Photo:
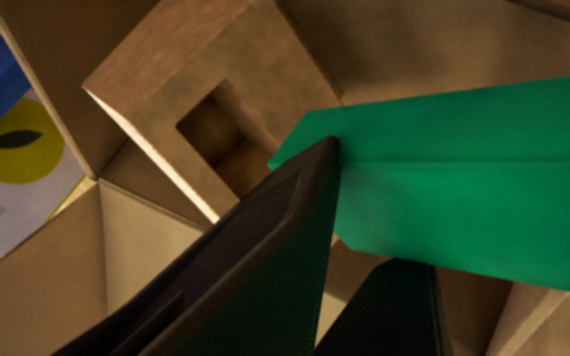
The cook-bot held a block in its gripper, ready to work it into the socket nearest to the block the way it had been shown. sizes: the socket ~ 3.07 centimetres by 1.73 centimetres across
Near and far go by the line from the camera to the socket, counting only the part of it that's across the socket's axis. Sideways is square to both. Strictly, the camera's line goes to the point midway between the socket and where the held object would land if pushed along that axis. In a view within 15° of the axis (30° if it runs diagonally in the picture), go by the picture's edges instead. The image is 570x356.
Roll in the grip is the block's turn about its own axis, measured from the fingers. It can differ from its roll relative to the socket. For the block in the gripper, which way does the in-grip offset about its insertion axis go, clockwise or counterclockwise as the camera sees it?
counterclockwise

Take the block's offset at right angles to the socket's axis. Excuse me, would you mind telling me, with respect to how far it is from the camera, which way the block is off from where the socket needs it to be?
Too far from the camera

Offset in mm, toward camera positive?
-5.4 mm

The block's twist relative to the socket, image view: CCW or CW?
CCW

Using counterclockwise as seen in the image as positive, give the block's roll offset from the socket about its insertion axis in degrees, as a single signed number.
3

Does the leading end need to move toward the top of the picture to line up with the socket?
No

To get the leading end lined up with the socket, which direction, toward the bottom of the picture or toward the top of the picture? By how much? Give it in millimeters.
2.7 mm down

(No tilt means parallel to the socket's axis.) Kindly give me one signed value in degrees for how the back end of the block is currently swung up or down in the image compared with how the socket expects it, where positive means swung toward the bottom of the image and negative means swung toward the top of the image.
-15°

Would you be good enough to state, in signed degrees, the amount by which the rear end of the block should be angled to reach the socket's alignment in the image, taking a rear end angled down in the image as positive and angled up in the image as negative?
+15°

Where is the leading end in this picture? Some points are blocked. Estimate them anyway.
(329, 182)

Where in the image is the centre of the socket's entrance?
(237, 145)

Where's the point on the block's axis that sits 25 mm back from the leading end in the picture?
(413, 185)

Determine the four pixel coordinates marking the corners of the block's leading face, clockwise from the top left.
(306, 109), (385, 197), (350, 250), (264, 164)

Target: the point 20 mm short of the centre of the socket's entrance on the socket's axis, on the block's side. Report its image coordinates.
(274, 166)

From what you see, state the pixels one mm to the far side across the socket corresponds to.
3.5

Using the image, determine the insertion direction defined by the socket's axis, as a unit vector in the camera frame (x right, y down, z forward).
[-0.48, -0.28, 0.83]

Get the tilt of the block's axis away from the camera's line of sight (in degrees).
36

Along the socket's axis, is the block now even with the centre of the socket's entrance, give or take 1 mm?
No

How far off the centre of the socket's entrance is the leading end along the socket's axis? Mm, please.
33.1 mm

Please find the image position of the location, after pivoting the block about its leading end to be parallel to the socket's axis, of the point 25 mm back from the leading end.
(406, 222)

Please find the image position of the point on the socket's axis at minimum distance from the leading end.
(304, 183)

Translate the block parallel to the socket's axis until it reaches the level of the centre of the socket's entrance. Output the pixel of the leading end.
(258, 145)
